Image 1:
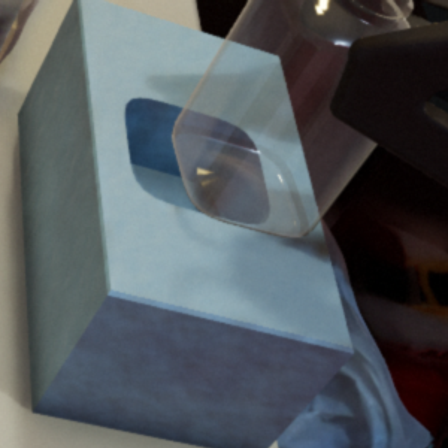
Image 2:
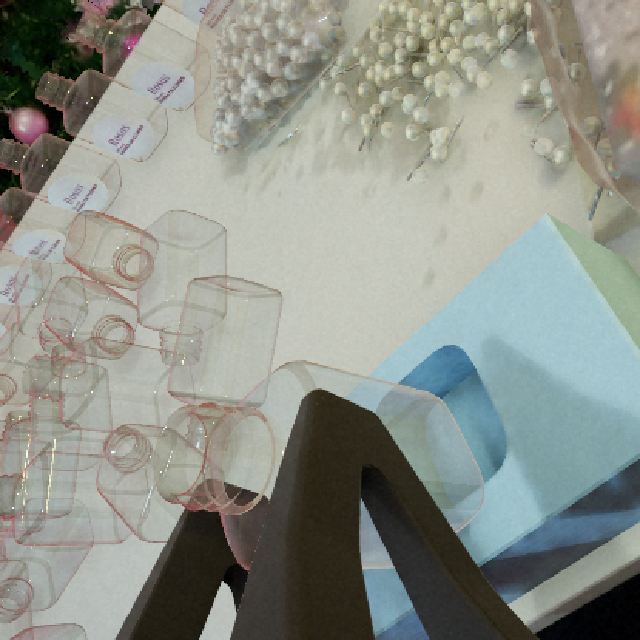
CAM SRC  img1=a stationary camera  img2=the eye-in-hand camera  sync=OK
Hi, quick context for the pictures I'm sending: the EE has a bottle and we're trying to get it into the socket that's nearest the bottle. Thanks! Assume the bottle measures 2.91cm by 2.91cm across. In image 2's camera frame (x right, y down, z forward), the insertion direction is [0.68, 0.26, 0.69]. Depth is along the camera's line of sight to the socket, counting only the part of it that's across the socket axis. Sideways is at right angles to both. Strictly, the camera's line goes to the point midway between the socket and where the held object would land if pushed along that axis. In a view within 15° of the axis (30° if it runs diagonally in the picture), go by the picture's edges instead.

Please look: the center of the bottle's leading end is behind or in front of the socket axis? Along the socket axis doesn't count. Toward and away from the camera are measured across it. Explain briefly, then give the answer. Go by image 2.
Image 2: leading end at (421, 478), socket at (435, 432)
Image 1: leading end at (235, 186), socket at (197, 159)
Let g be the gap along the axis, d the offset away from image 2's camera, and s the offset downward in image 2
s ≈ 9.7 mm
In image 2 it looks 1.5 mm out along the axis: 0.65 g + 0.76 d - 0.04 s = 1.5
In image 1 it looks -0.4 mm out along the axis: 0.83 g - 0.56 d - 0.08 s = -0.4
Solving: g = 1.4 mm, d = 1.3 mm
Answer: Behind

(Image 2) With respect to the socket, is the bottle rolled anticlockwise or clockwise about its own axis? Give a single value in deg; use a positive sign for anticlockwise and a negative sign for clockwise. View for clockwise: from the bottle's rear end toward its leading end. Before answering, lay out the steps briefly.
Across its leading end, its midline runs from (396, 422) to (449, 540)
Matched to the socket, that would run from (398, 421) to (447, 541)
So it's rolled about 2° anticlockwise
Answer: 2

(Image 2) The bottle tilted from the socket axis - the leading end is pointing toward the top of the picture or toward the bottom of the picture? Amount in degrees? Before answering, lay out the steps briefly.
Leading end at (421, 478)
50 mm back along its center line: (229, 458)
If it were straight, that would be at (216, 461)
The difference has a component of 4.9 px toward the top of the picture
At about 6.57 px/mm, that's 4.9 / 6.57 = 0.7 mm
Its rear end leans asin(0.7 / 50) = 1° that way, so its leading end points toward the bottom of the picture
Answer: Down, 1°

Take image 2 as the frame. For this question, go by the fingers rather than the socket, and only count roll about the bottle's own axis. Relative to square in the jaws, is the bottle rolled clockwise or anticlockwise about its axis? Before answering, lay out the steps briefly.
Across its leading end, its midline runs from (396, 422) to (449, 540)
Square in the fingers, that would run from (399, 420) to (446, 542)
So it's rolled about 3° anticlockwise
Answer: Anticlockwise

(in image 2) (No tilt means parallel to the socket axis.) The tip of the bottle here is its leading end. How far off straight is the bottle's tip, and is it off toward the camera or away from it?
4°, away from the camera

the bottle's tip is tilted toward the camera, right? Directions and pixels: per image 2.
no

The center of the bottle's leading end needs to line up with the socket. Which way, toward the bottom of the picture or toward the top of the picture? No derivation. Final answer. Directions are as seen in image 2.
Up

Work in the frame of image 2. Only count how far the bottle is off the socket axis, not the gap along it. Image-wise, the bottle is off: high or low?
Low

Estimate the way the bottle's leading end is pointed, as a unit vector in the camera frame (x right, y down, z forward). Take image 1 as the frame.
[-0.39, 0.64, 0.66]

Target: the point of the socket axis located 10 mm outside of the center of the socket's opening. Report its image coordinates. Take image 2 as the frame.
(403, 427)

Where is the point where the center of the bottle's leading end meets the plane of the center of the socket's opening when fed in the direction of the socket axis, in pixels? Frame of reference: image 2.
(425, 478)

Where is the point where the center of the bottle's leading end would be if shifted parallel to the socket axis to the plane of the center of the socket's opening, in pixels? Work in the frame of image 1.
(232, 191)
